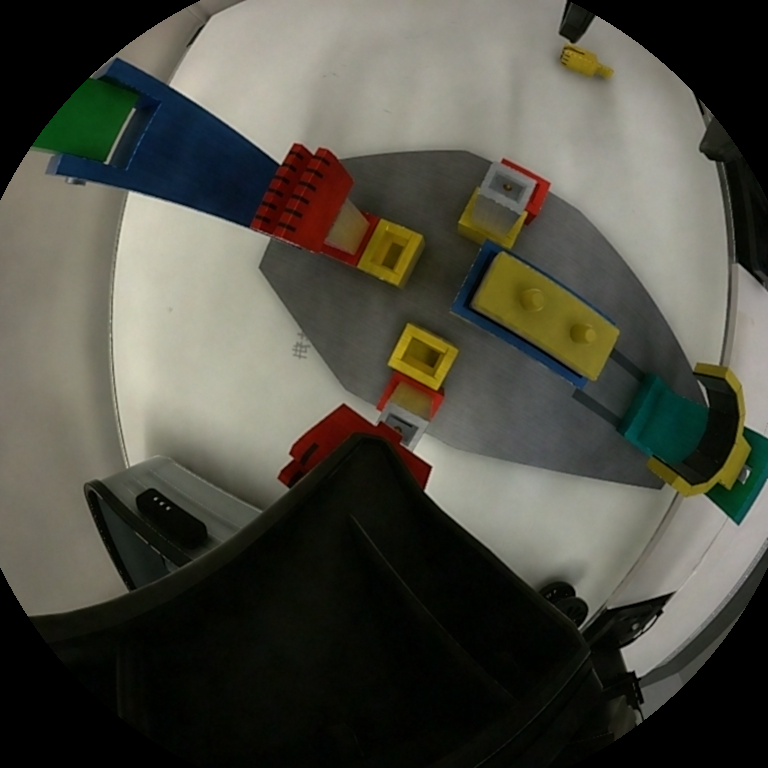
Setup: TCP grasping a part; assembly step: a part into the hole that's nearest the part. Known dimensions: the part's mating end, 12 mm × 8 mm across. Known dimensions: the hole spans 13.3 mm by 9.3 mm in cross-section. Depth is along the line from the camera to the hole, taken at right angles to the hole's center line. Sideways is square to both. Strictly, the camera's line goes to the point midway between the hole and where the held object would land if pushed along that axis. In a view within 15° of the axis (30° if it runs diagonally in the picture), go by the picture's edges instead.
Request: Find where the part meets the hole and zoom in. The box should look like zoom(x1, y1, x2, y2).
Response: zoom(350, 380, 450, 480)
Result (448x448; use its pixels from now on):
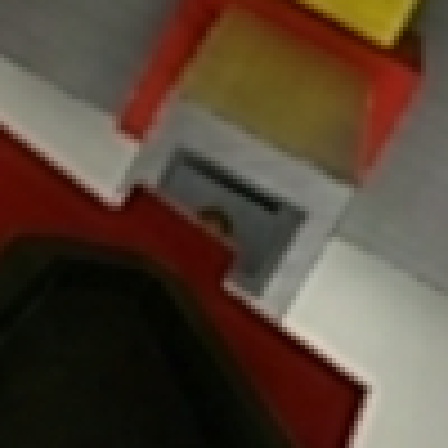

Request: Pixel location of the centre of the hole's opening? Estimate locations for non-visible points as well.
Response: (219, 222)

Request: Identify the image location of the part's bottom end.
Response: (180, 227)

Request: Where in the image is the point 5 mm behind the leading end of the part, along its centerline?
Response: (164, 250)

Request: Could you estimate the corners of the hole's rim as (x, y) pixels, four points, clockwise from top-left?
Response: (180, 149), (303, 214), (256, 293), (137, 229)

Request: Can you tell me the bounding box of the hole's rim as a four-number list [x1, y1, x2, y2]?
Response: [137, 149, 303, 293]

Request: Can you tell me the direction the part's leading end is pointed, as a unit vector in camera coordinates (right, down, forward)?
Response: [0.31, -0.28, 0.91]

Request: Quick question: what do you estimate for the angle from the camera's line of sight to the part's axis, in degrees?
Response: 31

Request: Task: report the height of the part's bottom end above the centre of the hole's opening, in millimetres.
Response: 11

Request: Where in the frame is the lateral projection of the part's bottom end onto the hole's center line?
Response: (202, 264)

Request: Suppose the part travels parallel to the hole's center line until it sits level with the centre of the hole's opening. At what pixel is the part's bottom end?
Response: (199, 188)

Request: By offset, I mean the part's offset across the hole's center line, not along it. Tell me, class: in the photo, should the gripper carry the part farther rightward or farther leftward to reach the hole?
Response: It should carry it farther rightward.

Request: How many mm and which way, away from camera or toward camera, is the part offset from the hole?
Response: 3 mm toward the camera.

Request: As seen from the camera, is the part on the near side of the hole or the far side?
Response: near

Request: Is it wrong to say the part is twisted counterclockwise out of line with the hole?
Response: Yes

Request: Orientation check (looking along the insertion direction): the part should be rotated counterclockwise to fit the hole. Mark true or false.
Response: True
